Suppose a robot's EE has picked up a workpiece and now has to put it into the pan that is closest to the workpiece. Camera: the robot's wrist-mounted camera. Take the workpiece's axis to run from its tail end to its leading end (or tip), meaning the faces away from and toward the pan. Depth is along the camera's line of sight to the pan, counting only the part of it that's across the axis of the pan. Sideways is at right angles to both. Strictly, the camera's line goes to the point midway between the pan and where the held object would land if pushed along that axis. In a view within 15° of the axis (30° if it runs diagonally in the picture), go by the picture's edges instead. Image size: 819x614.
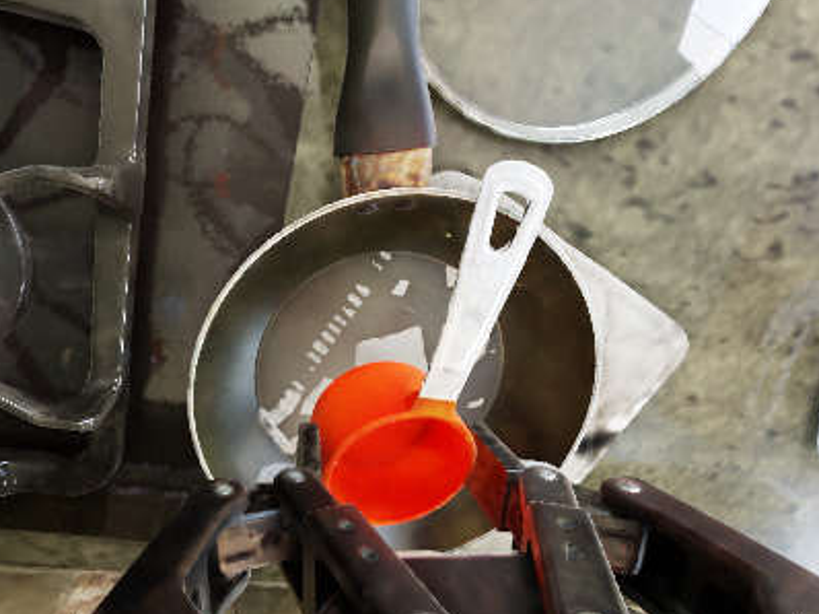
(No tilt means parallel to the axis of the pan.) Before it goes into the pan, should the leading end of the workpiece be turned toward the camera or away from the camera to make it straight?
away
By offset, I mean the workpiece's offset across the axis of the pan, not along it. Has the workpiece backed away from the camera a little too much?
No
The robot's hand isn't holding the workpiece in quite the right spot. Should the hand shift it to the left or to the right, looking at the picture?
It should shift it to the right.
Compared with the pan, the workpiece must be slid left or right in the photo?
Right
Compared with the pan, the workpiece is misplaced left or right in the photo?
Left
